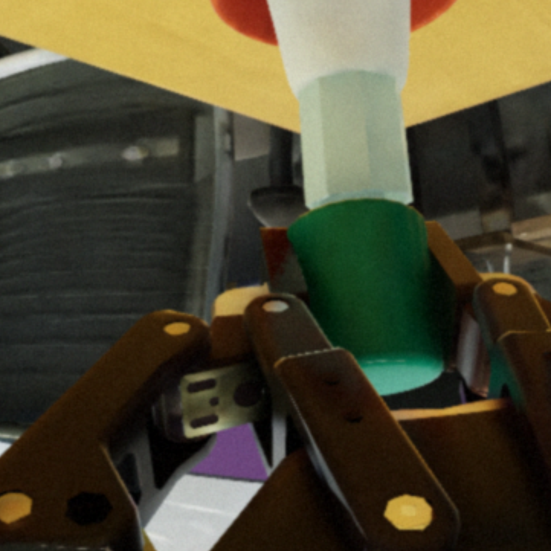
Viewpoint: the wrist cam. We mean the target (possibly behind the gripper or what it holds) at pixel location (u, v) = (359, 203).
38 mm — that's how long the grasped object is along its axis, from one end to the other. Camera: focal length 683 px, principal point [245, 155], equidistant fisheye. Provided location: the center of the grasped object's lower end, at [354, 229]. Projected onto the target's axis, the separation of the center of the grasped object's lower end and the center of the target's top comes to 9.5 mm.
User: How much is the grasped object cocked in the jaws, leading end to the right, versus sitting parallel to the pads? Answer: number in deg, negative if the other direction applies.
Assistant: 2

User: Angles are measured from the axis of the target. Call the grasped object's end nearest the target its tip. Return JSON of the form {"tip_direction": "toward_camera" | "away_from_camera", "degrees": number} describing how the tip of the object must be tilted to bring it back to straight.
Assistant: {"tip_direction": "toward_camera", "degrees": 15}

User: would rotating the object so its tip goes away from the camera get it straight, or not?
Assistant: no

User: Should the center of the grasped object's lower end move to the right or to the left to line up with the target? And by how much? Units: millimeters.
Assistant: 1.9 mm right

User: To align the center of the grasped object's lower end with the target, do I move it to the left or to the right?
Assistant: Right

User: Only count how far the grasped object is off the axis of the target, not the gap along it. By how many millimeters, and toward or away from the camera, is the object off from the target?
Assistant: 13.3 mm toward the camera.

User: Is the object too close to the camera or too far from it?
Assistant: Too close

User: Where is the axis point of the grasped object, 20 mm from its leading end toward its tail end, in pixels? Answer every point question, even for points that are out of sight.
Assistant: [363, 306]

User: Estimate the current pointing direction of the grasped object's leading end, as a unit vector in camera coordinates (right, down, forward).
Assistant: [-0.02, -0.84, 0.55]

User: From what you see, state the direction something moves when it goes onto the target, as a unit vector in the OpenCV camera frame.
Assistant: [-0.04, -0.95, 0.31]

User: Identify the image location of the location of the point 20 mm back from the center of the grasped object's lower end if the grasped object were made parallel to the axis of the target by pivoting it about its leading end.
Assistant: [361, 311]

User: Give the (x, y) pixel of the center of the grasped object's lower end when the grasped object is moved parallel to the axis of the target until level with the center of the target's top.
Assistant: [351, 192]
